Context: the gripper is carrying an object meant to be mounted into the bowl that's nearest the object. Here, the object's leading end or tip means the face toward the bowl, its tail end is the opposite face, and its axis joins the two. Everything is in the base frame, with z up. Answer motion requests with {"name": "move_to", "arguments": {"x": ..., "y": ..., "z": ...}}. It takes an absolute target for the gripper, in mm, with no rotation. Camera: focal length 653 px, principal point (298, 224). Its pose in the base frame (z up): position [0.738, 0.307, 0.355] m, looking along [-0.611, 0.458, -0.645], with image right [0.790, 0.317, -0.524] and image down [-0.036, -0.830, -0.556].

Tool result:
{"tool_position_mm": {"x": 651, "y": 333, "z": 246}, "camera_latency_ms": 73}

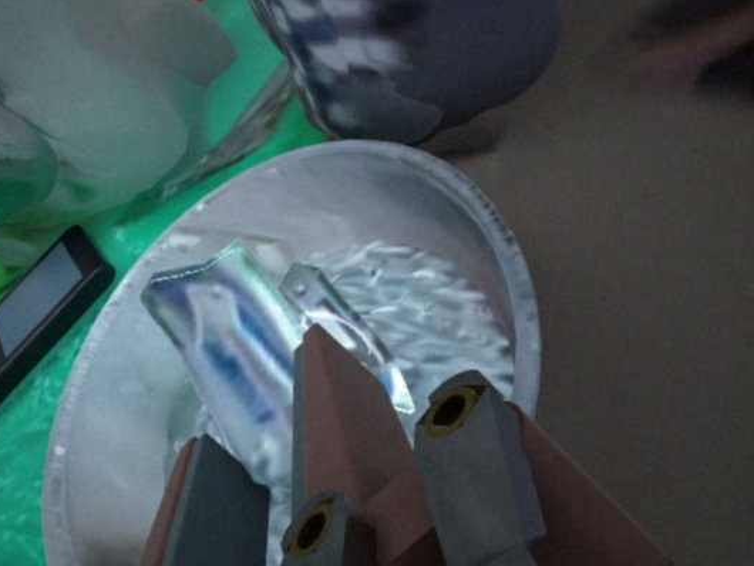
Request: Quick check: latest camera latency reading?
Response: 73 ms
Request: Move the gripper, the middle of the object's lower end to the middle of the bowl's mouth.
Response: {"name": "move_to", "arguments": {"x": 636, "y": 340, "z": 233}}
